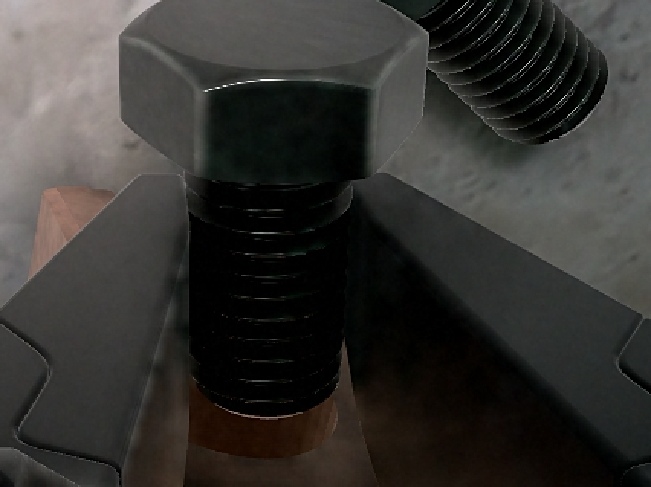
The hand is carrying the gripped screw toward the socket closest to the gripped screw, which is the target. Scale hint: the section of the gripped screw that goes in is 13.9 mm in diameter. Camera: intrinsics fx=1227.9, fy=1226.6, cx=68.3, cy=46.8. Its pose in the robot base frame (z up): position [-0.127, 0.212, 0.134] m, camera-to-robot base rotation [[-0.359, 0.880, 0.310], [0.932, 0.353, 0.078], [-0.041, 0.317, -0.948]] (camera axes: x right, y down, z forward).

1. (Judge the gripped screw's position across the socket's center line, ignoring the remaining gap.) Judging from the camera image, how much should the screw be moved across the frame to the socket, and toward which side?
2.7 mm toward the left
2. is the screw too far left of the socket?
no
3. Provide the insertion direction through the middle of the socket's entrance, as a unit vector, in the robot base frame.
[0.98, 0.21, 0.00]
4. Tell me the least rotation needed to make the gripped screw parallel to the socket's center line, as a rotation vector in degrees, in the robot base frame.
[1, -3, -11]
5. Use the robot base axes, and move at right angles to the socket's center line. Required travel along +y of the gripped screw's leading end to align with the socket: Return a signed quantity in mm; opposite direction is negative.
-2.7
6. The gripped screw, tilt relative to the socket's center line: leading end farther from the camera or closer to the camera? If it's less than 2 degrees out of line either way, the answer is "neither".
farther
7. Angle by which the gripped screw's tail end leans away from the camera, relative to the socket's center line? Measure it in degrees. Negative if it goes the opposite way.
-6
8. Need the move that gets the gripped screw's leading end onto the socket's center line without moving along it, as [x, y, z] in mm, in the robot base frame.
[0.6, -2.7, -0.3]
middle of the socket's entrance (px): (229, 387)
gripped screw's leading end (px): (264, 376)
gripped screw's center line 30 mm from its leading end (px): (275, 65)
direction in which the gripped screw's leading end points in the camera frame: [0.03, 0.93, 0.37]
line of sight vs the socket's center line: 58 degrees
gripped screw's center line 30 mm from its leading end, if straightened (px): (341, 63)
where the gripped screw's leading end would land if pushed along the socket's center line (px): (259, 394)
